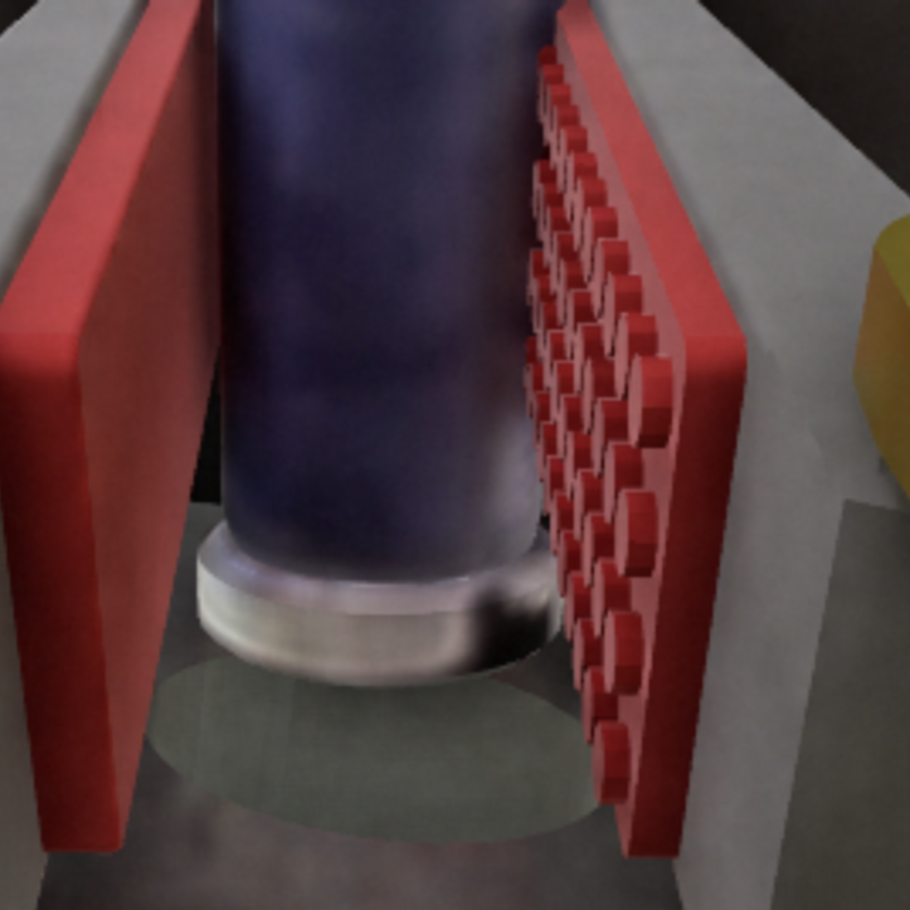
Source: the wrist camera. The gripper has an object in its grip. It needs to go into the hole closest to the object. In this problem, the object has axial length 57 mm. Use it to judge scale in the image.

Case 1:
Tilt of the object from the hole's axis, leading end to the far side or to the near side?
far side
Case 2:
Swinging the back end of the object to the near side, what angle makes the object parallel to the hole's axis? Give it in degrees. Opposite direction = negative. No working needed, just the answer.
-3
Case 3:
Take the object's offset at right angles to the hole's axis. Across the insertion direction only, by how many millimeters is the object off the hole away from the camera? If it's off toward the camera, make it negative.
+12.0 mm
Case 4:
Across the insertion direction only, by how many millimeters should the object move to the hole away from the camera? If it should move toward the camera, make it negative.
-12.0 mm
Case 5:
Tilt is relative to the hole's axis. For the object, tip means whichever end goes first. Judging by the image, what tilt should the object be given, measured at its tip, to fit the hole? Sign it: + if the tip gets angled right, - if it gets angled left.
-6°
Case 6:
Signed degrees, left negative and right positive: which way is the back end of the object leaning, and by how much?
-6°
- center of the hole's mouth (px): (378, 735)
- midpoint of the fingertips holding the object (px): (366, 169)
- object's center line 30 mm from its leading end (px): (389, 140)
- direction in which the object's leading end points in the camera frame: [-0.01, 0.90, 0.43]
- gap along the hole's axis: 2.4 mm
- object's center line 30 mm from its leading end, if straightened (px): (449, 141)
